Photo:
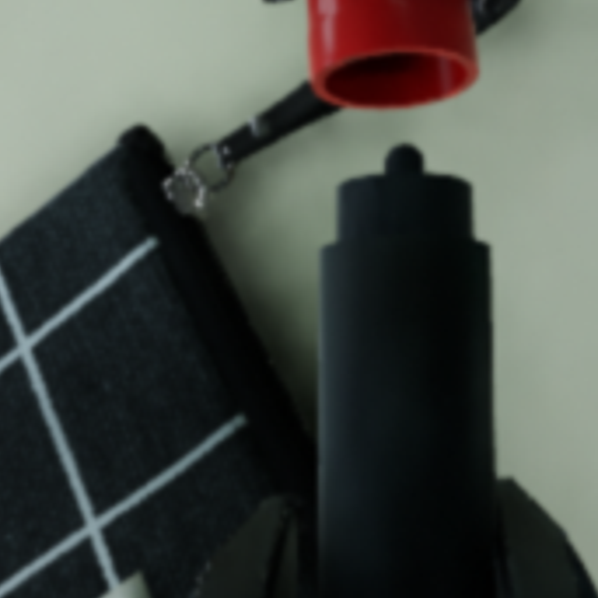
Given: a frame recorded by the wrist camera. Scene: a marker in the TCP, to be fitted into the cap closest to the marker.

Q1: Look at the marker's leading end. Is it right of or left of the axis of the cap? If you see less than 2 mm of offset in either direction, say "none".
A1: none

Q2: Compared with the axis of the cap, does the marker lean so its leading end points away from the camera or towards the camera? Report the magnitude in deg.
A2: Towards, 3 deg

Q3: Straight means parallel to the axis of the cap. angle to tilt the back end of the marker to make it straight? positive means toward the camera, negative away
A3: +3°

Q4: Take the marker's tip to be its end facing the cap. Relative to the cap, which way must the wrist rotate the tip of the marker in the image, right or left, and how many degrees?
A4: Left, 4 degrees

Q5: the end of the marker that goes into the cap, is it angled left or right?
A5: right

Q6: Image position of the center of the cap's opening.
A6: [395, 80]

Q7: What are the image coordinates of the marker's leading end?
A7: [404, 144]

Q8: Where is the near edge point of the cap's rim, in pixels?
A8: [393, 52]

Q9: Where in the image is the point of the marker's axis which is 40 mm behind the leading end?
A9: [408, 513]

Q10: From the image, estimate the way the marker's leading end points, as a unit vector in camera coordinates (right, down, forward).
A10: [-0.03, -0.96, 0.27]

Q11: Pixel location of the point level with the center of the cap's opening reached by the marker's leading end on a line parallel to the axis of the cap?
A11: [398, 80]

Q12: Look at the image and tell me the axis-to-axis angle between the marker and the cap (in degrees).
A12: 5 deg
